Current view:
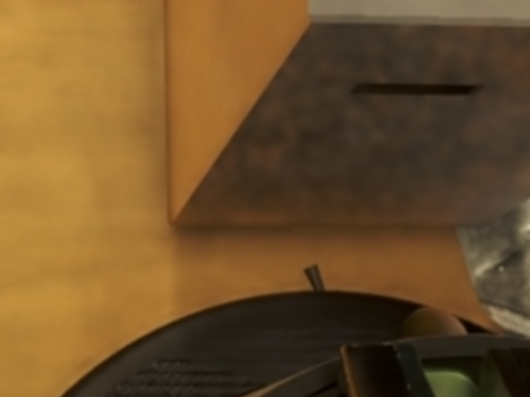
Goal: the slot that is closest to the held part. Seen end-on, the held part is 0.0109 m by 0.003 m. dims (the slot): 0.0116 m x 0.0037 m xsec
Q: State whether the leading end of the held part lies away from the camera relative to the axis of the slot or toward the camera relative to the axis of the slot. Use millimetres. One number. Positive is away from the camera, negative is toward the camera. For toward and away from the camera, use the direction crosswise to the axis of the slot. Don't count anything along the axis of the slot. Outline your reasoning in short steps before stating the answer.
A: Leading end at (431, 368), slot at (416, 89)
Gap along the axis ≈ 27.9 mm
Pushed straight in, it lands at (421, 98)
Its miss has a component of 8.9 px away from the camera
Scale that way ≈ 2.59 px/mm
Offset = 8.9 / 2.59 = 3.4 mm
Answer: 3.4

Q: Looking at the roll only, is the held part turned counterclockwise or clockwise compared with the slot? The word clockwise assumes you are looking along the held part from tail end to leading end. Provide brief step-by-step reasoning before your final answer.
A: Across its leading end, its midline runs from (385, 370) to (478, 367)
Matched to the slot, that would run from (386, 368) to (476, 369)
So it's rolled about 14° counterclockwise
Answer: counterclockwise

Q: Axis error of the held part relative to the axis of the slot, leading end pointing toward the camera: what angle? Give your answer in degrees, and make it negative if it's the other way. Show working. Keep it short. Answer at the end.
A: If it were straight, the held part would be seen about 84° from end-on
It's seen about 84° from end-on
Its tail end leans 84 - 84 = 0°
Answer: 0
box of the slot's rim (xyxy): [356, 83, 478, 95]
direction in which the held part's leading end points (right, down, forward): [-0.01, -0.99, 0.10]
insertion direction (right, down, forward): [-0.02, -0.99, 0.11]
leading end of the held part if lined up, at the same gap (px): (426, 365)
